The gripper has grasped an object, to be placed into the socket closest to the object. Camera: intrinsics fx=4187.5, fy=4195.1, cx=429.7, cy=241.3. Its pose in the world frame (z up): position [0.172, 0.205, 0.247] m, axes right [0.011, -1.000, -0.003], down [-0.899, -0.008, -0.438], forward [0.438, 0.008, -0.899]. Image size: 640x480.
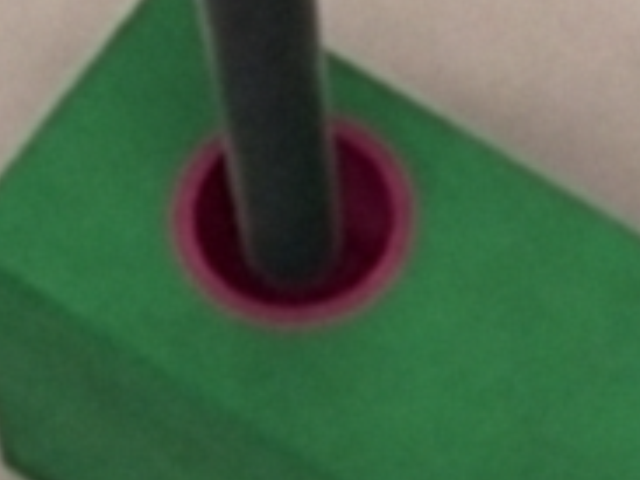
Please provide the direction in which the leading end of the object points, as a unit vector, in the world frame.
[-0.08, -0.04, -1.00]

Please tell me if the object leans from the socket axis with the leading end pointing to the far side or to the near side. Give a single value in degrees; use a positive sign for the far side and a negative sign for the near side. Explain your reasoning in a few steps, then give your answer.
If it were straight, the object would be seen about 26° from end-on
It's seen about 31° from end-on
Its top leans 31 - 26 = 5° to the far side, so its leading end points to the near side
=> -5

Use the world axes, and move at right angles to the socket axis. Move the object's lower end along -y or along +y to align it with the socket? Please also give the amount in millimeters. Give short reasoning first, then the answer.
Move right ≈ 0.1 mm, along [0.09, -1.00, 0.00]
Move to the far side ≈ 2.9 mm, along [1.00, 0.09, 0.00]
y: 0.1 × -1.0 + 2.9 × 0.09 = 0.2 mm
=> 0.2 mm +y

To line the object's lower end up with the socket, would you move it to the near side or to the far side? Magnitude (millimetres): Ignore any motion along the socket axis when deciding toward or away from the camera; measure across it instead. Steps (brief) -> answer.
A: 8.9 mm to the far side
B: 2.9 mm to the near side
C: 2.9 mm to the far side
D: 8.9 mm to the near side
Leading end at (294, 253), socket at (293, 215)
Gap along the axis ≈ 1.1 mm
Pushed straight in, it lands at (294, 262)
Its miss has a component of 46.6 px to the near side
Scale that way ≈ 15.86 px/mm
Offset = 46.6 / 15.86 = 2.9 mm
=> C

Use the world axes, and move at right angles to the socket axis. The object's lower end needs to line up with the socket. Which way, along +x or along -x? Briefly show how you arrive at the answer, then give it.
Move right ≈ 0.1 mm, along [0.09, -1.00, 0.00]
Move to the far side ≈ 2.9 mm, along [1.00, 0.09, 0.00]
x: 0.1 × 0.09 + 2.9 × 1.0 = 2.9 mm
=> +x

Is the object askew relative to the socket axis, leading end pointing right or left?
right

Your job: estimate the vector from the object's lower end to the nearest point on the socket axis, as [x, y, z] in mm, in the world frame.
[2.9, 0.2, 0.0]

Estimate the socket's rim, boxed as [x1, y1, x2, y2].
[192, 125, 394, 307]

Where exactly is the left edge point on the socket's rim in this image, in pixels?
(191, 223)

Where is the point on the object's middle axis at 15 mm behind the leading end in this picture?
(274, 111)

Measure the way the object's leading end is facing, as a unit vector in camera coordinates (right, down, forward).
[0.04, 0.51, 0.86]

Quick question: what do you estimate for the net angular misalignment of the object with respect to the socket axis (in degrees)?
5
